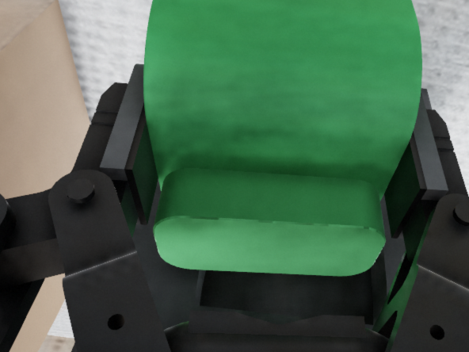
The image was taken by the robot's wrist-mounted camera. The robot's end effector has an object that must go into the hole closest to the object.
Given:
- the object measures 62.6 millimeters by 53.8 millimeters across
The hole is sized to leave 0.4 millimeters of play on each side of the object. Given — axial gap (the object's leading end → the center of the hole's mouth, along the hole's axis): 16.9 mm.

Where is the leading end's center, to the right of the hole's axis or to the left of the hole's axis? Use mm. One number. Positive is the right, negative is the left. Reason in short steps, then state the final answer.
Leading end at [269, 198], hole at [296, 243]
Gap along the axis ≈ 16.9 mm
Pushed straight in, it lands at [265, 228]
Its miss has a component of 33.3 px to the left
Scale that way ≈ 2.79 px/mm
Offset = 33.3 / 2.79 = 11.9 mm
Final answer: -11.9

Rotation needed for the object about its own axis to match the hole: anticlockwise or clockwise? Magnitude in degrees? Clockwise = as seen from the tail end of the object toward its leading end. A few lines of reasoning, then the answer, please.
Across its leading end, its midline runs from [173, 192] to [361, 204]
Matched to the hole, that would run from [174, 186] to [361, 210]
So it's rolled about 4° anticlockwise
Final answer: Clockwise, 4 degrees

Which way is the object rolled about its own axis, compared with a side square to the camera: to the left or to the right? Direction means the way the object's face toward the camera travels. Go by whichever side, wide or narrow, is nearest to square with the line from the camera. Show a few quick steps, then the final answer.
Across its leading end, its midline runs from [173, 192] to [361, 204]
Square to the camera, that would run from [174, 186] to [361, 210]
So it's rolled about 4° to the right
Final answer: Right

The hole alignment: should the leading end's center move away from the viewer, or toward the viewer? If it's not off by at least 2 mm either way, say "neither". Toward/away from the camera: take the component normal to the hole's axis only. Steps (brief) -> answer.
Leading end at [269, 198], hole at [296, 243]
Gap along the axis ≈ 16.9 mm
Pushed straight in, it lands at [265, 228]
Its miss has a component of 9.4 px away from the viewer
Scale that way ≈ 2.28 px/mm
Offset = 9.4 / 2.28 = 4.1 mm
Final answer: Toward

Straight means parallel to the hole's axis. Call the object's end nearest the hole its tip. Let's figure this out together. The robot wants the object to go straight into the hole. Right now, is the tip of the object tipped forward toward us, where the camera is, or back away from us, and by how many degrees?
Back away from us, 5 degrees.

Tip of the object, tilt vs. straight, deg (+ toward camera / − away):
-5°

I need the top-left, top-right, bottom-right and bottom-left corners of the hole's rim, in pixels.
[220, 176], [378, 197], [390, 327], [190, 304]

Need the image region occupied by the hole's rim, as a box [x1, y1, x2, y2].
[190, 176, 390, 327]

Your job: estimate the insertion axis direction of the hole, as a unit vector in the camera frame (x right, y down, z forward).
[-0.13, 0.67, 0.73]

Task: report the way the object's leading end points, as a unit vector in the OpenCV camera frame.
[-0.12, 0.60, 0.79]
